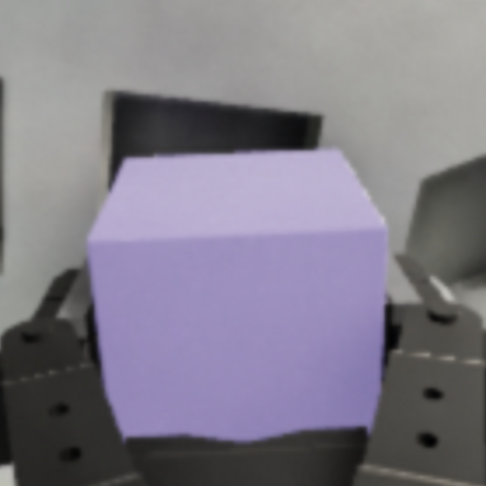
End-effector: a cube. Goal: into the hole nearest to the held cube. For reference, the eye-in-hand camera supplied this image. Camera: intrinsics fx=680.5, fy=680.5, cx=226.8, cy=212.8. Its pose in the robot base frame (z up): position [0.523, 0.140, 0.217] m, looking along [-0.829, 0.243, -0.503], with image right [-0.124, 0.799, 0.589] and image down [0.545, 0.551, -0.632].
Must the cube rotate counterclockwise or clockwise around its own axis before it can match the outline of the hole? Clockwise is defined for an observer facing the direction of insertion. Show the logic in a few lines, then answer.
Across its leading end, its midline runs from (134, 255) to (337, 246)
Matched to the hole, that would run from (134, 239) to (336, 261)
So it's rolled about 9° counterclockwise
Answer: clockwise
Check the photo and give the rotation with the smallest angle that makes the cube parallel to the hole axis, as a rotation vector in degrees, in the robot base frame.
[0, 2, 1]
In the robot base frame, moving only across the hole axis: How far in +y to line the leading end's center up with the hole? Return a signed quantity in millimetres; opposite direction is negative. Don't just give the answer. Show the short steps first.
Move right ≈ -8.1 mm, along [-0.14, 0.80, 0.59]
Move away from the camera ≈ -11.5 mm, along [0.18, 0.60, -0.78]
y: -8.1 × 0.8 + -11.5 × 0.6 = -13.4 mm
Answer: -13.4
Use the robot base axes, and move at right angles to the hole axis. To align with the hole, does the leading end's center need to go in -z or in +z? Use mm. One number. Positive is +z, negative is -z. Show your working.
Move right ≈ -8.1 mm, along [-0.14, 0.80, 0.59]
Move away from the camera ≈ -11.5 mm, along [0.18, 0.60, -0.78]
z: -8.1 × 0.59 + -11.5 × -0.78 = 4.2 mm
Answer: 4.2
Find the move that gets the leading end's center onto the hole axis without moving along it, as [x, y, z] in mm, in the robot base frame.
[-1.0, -13.4, 4.1]
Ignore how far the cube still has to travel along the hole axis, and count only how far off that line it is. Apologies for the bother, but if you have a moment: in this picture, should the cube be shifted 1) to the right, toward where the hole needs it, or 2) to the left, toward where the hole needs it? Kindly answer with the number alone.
2
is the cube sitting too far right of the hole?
yes
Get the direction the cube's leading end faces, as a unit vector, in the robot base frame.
[-0.97, 0.03, -0.26]
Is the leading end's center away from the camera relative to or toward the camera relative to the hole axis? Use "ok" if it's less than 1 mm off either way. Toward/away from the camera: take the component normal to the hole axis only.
away
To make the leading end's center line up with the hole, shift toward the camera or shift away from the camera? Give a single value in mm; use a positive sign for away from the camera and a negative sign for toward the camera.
-11.5
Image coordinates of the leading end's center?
(236, 250)
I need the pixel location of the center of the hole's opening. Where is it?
(202, 204)
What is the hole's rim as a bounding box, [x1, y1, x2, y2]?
[92, 89, 324, 304]
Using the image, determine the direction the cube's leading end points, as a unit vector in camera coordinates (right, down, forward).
[-0.01, -0.35, 0.94]
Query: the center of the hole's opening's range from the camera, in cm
16.6 cm
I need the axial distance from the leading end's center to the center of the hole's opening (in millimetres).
2.5 mm
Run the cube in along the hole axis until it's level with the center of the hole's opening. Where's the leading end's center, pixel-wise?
(235, 246)
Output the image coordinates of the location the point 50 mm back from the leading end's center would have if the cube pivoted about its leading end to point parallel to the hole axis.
(243, 373)
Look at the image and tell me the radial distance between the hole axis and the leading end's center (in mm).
14.0 mm
